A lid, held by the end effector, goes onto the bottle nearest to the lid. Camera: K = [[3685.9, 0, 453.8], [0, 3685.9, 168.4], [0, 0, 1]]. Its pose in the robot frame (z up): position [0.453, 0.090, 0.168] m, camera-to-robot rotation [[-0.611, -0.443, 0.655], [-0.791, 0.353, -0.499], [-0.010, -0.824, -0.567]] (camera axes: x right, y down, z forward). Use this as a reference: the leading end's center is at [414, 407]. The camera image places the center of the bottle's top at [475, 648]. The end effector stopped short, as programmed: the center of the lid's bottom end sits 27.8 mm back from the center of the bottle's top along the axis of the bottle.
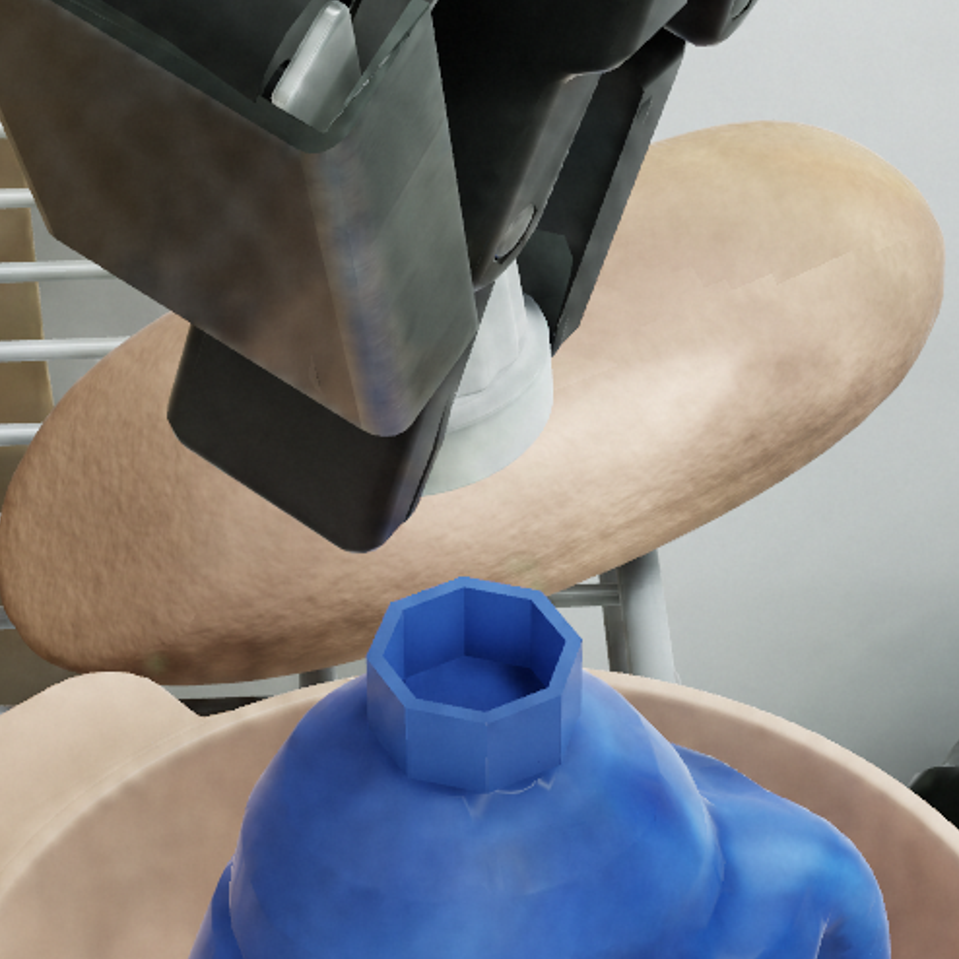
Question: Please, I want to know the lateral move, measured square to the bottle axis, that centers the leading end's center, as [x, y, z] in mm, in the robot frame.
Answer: [-3.1, -4.0, 0.0]
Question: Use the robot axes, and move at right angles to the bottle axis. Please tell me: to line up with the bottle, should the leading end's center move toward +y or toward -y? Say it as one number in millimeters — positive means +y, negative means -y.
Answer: -4
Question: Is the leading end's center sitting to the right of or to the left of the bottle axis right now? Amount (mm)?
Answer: 5 mm left
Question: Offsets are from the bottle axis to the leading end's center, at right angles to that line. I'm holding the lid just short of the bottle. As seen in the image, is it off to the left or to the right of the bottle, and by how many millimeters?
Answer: To the left, 5 mm
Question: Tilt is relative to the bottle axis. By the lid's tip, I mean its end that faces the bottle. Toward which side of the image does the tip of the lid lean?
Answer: Right
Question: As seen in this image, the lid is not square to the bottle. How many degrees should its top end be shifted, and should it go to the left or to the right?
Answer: 6 degrees, to the right
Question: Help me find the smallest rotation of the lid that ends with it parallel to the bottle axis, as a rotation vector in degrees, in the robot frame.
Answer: [6, -3, 0]
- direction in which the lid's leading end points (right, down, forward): [0.12, 0.81, 0.58]
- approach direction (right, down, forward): [0.01, 0.82, 0.57]
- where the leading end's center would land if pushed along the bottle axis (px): [419, 648]
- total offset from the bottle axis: 5 mm
